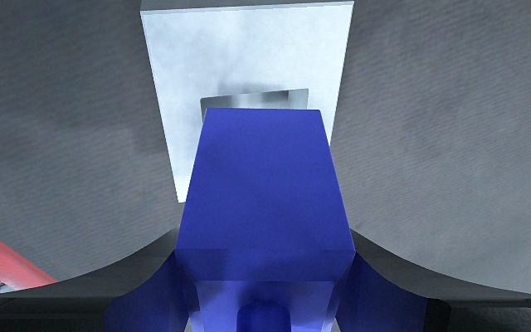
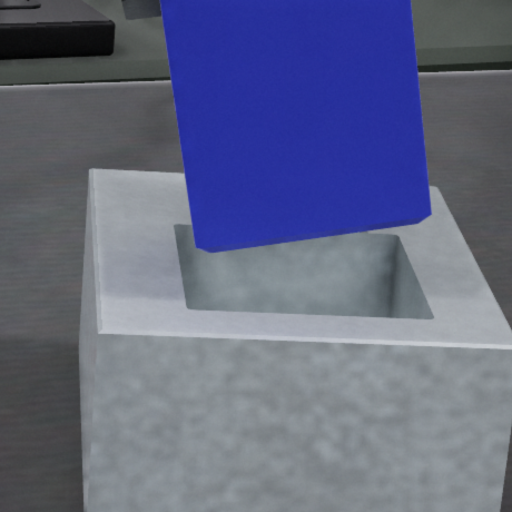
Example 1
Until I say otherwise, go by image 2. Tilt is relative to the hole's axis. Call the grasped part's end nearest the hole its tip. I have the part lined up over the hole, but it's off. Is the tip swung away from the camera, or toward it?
Away from the camera.
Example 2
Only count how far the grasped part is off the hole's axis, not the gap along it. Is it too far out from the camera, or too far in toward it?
Too far out from the camera, 2.5 mm.
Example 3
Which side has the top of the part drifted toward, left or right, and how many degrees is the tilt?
Left, 12°
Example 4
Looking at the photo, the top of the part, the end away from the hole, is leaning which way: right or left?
left
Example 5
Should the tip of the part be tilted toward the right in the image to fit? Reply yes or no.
no
